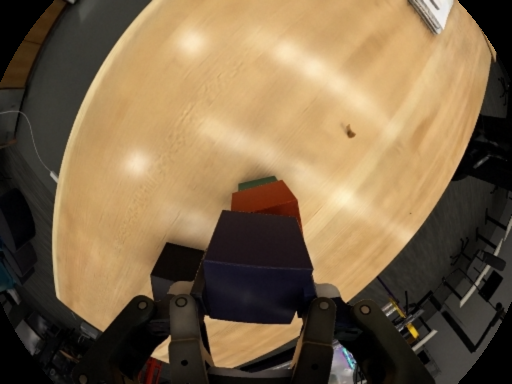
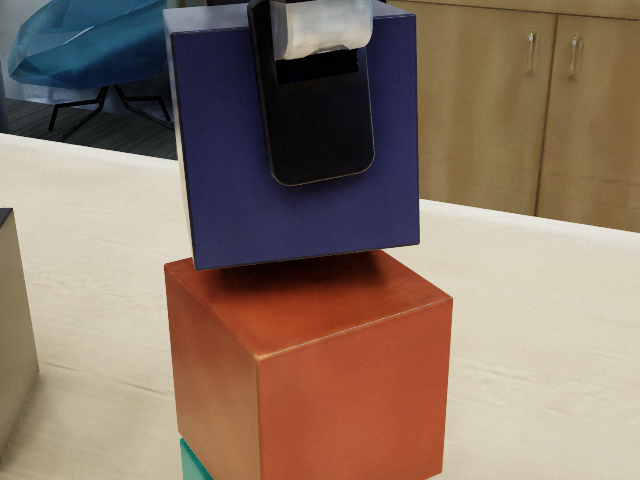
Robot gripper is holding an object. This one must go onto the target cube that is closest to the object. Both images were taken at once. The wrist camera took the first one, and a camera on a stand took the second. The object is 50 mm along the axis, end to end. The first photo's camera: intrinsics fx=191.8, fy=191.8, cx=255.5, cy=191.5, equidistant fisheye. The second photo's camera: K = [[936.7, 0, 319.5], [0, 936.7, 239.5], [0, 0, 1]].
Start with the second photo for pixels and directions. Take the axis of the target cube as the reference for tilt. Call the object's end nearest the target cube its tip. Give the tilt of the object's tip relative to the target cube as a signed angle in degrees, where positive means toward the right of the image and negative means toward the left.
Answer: +3°

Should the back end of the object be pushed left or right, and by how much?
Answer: Right, 3°

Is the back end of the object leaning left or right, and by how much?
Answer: Left, 3°

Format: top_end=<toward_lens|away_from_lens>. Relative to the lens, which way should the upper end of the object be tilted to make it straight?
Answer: top_end=toward_lens

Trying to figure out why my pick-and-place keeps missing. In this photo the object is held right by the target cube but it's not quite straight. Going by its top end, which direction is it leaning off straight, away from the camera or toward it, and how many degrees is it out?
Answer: Away from the camera, 6°

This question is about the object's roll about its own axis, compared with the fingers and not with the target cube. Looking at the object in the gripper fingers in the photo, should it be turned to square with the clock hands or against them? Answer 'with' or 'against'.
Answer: against

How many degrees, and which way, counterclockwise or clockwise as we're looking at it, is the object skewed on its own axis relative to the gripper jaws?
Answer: 6 degrees clockwise

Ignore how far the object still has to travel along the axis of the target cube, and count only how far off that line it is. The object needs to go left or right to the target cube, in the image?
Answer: Right

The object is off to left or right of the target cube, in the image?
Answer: Left

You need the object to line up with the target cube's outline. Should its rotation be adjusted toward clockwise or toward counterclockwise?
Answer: It should be adjusted toward counterclockwise.

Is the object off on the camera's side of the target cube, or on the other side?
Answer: the other side

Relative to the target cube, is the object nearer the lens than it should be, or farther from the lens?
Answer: Farther

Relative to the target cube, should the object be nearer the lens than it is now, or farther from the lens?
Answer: Nearer
